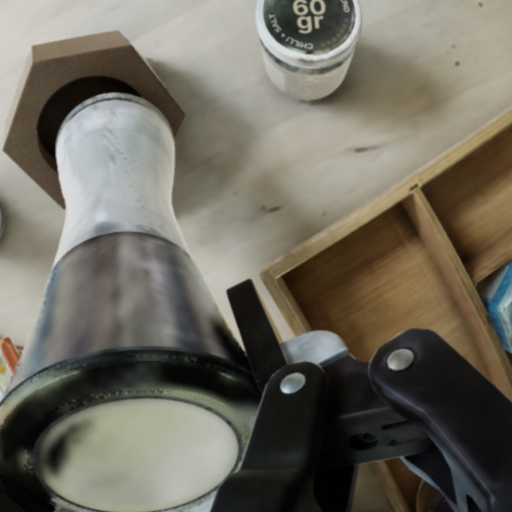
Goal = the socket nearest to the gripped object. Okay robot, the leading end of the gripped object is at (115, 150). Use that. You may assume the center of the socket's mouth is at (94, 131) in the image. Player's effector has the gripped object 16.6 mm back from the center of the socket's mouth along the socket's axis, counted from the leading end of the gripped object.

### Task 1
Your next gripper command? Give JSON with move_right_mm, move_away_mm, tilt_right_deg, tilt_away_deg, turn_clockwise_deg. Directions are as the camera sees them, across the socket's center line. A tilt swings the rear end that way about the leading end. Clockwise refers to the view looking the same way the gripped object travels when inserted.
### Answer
{"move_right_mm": -6.9, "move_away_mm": -7.2, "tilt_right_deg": 6, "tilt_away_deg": 6, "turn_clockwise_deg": 0}

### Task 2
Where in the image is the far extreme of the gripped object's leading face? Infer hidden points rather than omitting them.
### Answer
(132, 201)

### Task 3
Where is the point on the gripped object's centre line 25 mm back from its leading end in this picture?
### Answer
(116, 168)

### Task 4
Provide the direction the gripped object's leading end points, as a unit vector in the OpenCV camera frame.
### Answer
[-0.08, -0.48, 0.87]

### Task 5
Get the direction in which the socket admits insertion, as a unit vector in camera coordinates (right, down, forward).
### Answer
[-0.22, -0.53, 0.82]

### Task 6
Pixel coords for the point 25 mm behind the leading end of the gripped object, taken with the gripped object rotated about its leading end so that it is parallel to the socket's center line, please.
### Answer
(123, 171)

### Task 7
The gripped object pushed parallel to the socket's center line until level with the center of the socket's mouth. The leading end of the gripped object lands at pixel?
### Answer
(110, 138)
